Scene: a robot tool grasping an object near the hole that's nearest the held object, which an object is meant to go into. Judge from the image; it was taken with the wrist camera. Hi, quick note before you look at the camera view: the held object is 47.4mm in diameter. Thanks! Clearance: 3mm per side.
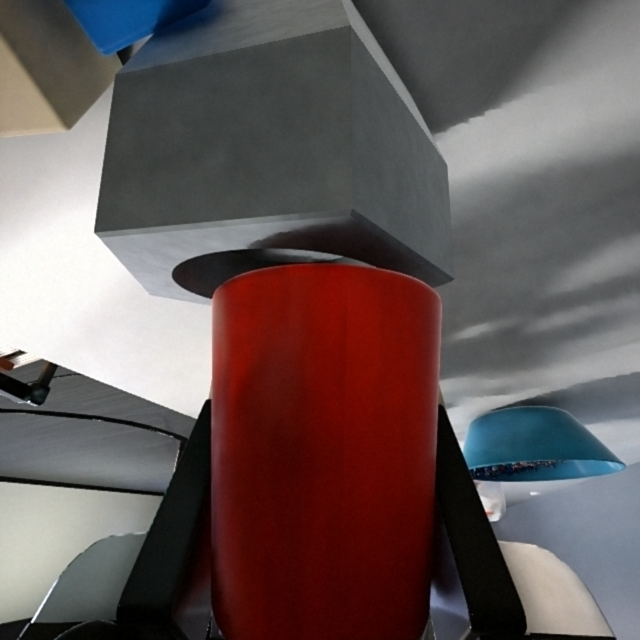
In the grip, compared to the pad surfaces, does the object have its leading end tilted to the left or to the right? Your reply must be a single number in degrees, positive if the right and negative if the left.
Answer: +1

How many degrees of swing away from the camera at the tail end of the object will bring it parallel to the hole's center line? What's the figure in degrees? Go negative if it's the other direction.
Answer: +4

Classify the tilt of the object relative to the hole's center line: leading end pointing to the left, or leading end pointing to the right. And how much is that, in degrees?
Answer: 1 degree right

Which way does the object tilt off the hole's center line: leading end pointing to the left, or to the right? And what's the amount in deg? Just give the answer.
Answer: 1 degree right

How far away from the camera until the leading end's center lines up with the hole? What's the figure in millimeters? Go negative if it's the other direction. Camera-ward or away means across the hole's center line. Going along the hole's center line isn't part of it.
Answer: +11
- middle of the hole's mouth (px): (285, 289)
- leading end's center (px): (326, 304)
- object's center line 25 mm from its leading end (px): (323, 423)
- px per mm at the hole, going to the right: 3.9
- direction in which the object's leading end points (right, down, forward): [0.02, -0.97, 0.23]
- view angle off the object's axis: 74 degrees
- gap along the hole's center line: 6 mm
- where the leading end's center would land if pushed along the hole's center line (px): (326, 276)
